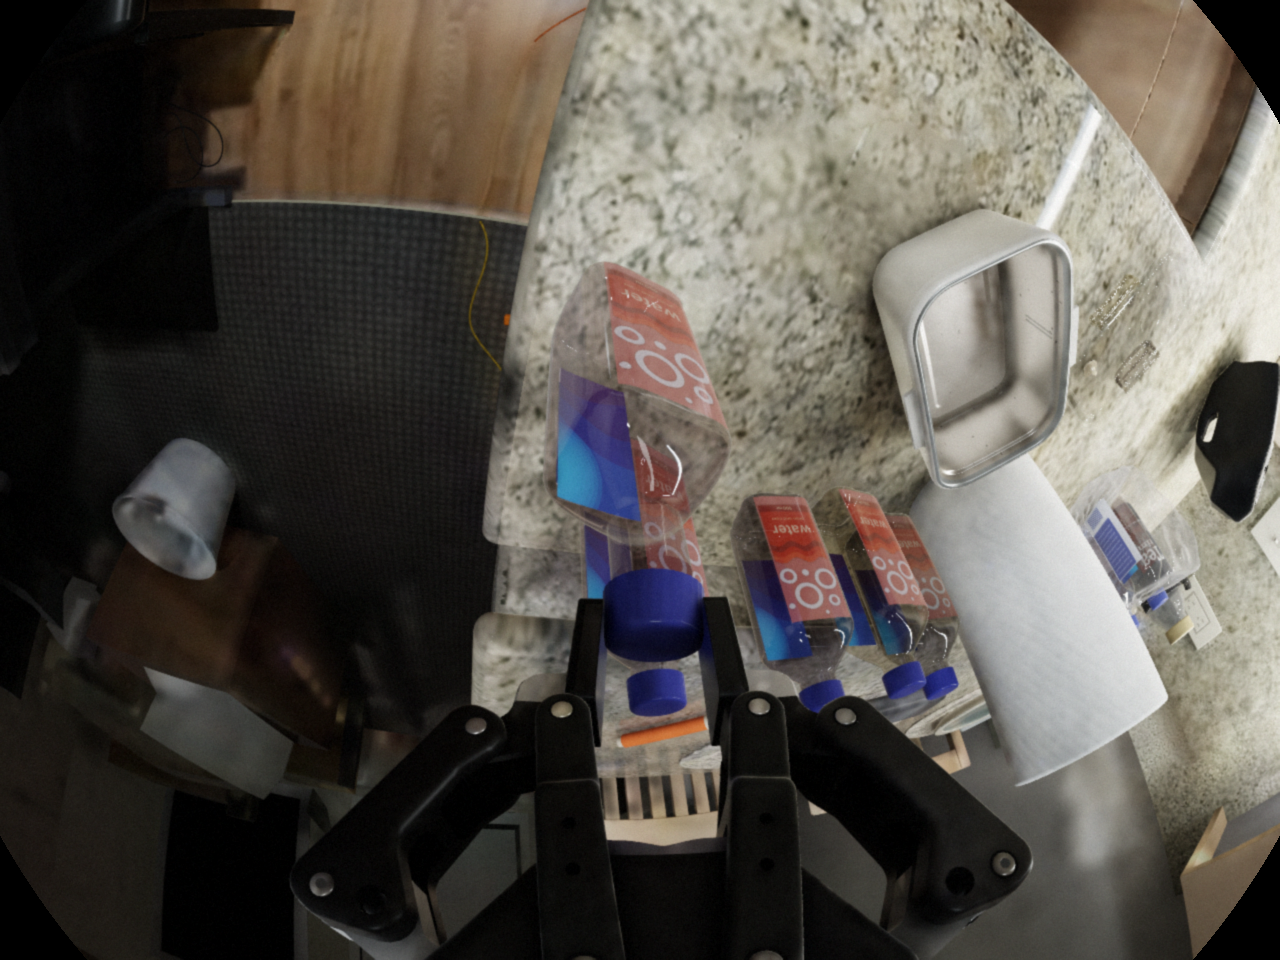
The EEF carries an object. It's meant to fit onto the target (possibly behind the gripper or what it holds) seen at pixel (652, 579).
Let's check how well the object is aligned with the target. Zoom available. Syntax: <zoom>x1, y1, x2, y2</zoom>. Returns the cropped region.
<zoom>570, 530, 710, 670</zoom>
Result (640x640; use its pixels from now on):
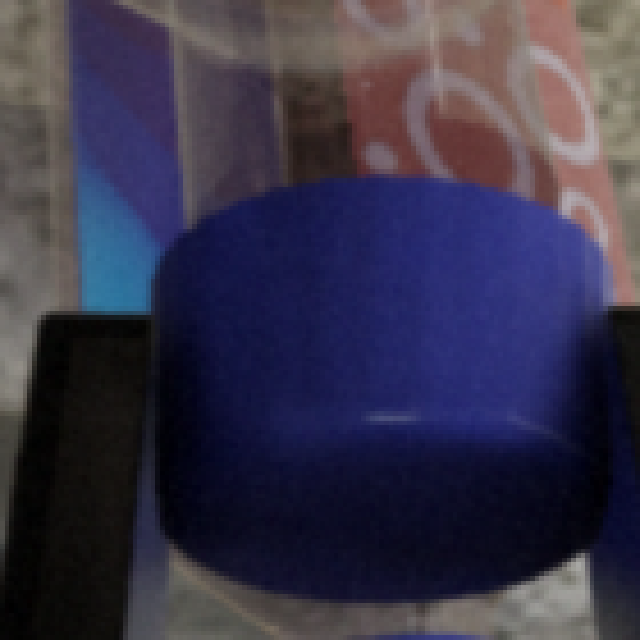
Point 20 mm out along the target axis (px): [412, 486]
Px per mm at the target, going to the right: 14.7
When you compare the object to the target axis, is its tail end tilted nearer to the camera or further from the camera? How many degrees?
Further, 0.9 degrees
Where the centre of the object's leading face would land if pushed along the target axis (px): [372, 226]
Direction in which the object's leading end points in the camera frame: [0.00, -0.74, 0.67]
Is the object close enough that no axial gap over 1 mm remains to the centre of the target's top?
No
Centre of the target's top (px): [376, 225]
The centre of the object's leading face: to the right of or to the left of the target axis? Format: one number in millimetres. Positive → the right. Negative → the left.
-0.3
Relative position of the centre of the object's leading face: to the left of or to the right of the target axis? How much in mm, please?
Left, 0.3 mm
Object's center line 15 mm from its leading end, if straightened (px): [410, 498]
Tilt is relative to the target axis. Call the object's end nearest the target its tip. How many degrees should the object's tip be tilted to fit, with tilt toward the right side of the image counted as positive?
-6.1°
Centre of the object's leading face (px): [382, 298]
